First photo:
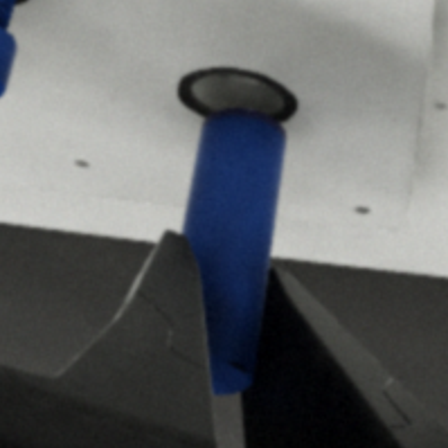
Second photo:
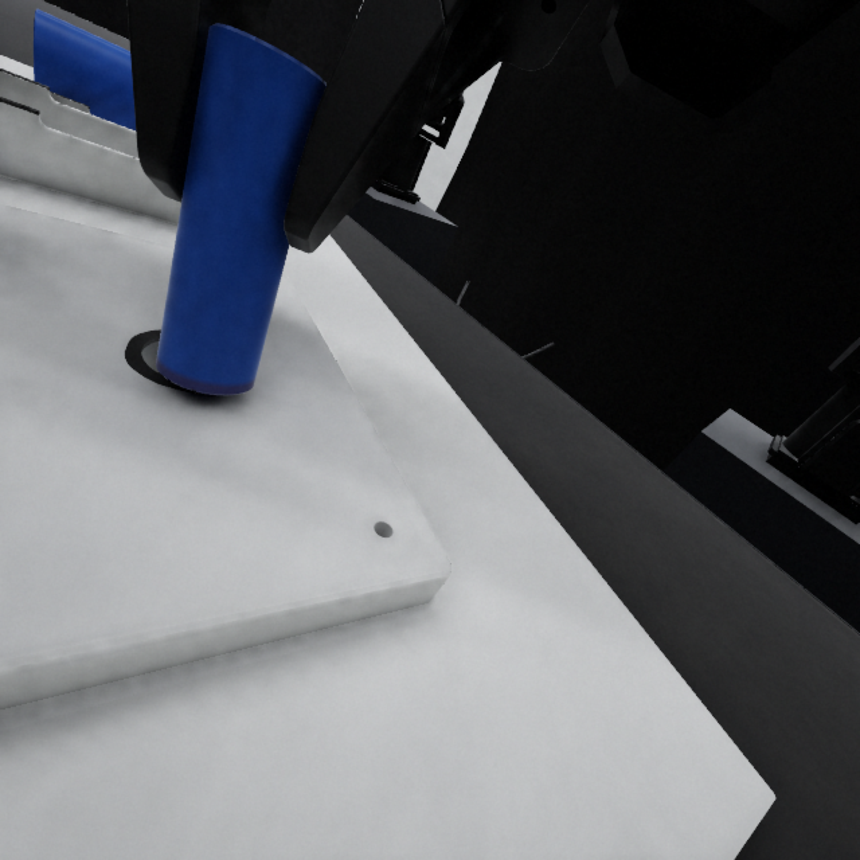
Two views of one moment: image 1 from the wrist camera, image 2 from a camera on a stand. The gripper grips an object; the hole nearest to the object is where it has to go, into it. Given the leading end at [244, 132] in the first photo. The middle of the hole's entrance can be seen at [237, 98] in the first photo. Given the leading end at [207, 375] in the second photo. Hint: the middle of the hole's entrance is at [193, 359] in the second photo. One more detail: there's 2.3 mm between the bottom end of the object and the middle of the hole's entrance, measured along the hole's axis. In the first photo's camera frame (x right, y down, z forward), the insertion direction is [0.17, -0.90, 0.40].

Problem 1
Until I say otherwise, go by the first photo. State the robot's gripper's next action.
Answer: Tilt the object's rear end 9.4° further from the camera, pivoting on its leading end. Move the object 2.4 mm to the left and 8.3 mm nearer to the camera. Then guide it straight in.
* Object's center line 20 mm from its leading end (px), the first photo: [229, 222]
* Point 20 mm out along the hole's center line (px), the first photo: [219, 198]
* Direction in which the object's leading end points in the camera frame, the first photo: [0.16, -0.82, 0.55]
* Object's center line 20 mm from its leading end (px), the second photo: [229, 267]
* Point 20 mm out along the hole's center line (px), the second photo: [211, 262]
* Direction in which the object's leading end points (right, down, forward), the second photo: [-0.37, 0.85, 0.37]
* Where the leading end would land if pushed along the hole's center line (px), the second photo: [204, 386]
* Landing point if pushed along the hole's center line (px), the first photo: [246, 121]
